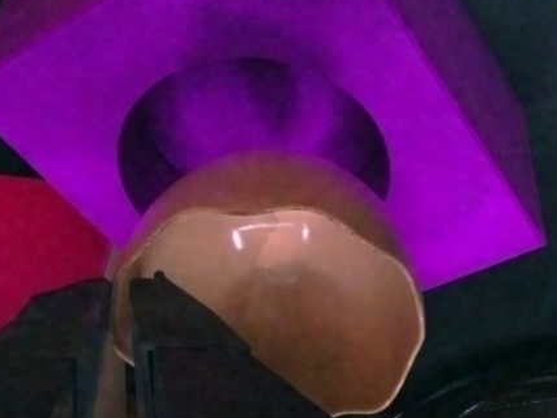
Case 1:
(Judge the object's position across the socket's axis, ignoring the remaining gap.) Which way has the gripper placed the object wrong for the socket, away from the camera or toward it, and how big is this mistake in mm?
Away from the camera, 4 mm.

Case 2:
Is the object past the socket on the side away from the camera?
Yes

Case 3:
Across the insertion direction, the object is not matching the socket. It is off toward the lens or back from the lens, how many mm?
Back from the lens, 4 mm.

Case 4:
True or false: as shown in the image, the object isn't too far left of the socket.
True

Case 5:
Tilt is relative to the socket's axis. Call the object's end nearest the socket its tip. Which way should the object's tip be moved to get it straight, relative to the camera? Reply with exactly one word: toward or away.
toward
